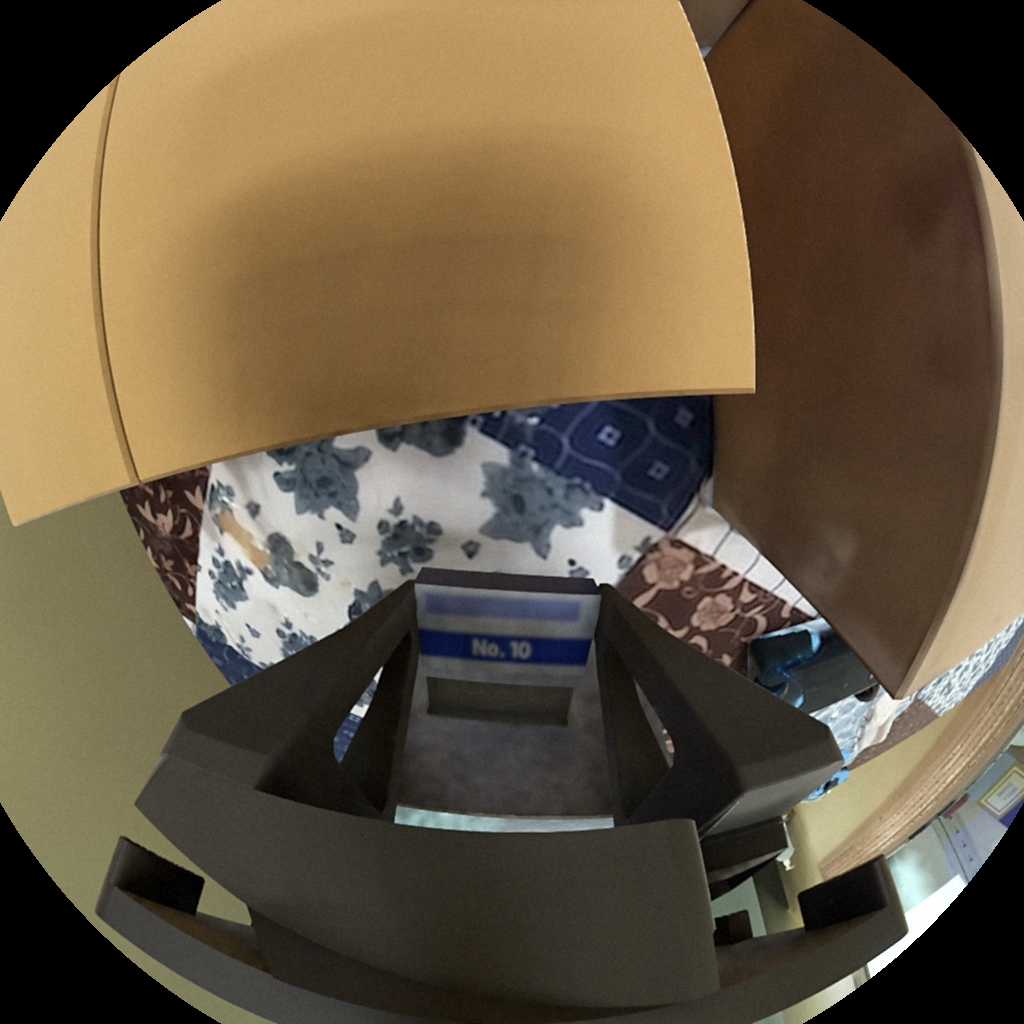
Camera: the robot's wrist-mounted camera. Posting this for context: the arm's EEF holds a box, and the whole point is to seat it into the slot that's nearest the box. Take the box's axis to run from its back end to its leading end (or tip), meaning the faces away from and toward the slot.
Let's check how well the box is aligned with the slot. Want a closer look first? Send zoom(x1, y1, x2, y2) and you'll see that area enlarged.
zoom(390, 530, 700, 840)
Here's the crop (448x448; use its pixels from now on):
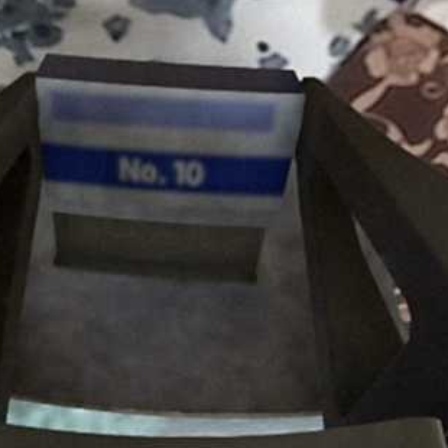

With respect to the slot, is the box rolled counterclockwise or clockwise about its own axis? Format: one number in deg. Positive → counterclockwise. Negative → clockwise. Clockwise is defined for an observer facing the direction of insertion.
+1

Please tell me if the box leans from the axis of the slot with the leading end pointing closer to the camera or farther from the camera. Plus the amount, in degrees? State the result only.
closer, 11°

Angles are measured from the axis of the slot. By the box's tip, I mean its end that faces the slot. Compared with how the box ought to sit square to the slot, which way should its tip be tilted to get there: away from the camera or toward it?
Away from the camera

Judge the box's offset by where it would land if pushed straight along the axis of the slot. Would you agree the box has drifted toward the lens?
Yes

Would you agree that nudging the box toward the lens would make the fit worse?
Yes

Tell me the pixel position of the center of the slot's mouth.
(157, 248)

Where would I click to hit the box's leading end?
(163, 190)

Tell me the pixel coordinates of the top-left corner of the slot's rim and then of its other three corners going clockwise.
(52, 210), (266, 226), (272, 283), (38, 265)

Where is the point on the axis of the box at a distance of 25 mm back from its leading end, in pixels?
(171, 85)

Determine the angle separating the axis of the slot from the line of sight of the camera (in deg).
39°

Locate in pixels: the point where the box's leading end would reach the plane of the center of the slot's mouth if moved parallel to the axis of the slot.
(157, 257)
